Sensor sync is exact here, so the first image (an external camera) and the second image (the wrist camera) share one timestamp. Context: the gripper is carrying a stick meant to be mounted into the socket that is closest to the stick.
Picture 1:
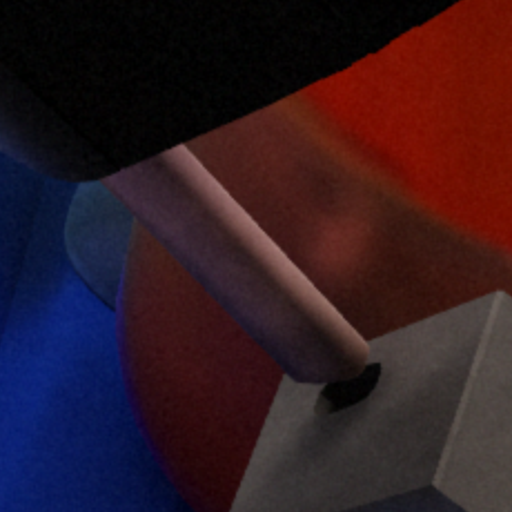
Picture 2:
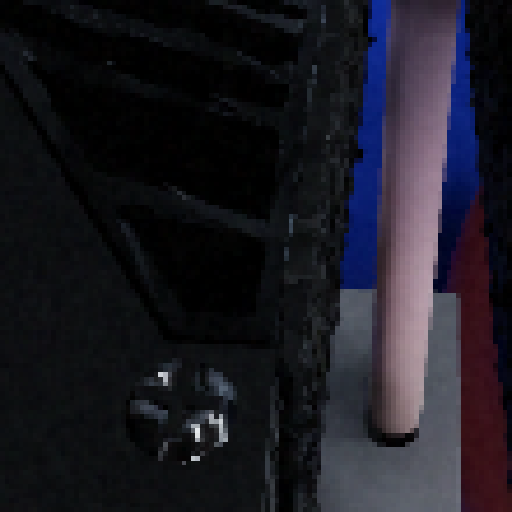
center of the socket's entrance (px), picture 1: (347, 389)
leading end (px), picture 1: (338, 370)
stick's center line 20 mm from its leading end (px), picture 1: (243, 270)
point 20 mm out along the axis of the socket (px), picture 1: (230, 301)
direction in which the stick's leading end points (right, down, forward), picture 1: [0.61, 0.61, 0.50]
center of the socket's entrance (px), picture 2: (391, 400)
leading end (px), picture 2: (395, 392)
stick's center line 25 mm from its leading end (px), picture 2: (405, 256)
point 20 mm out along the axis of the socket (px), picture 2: (395, 266)
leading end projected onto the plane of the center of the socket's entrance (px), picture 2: (394, 412)
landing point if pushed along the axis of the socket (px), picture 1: (356, 384)
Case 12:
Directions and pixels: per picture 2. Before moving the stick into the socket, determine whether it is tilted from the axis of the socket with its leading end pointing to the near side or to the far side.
far side
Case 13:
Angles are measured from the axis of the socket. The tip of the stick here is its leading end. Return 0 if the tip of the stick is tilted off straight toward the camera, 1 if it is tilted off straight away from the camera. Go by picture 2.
1
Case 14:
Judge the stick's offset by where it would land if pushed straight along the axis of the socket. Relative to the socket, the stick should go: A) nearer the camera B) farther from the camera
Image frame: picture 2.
B
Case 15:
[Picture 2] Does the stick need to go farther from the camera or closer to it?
Farther from the camera, by 2 mm.
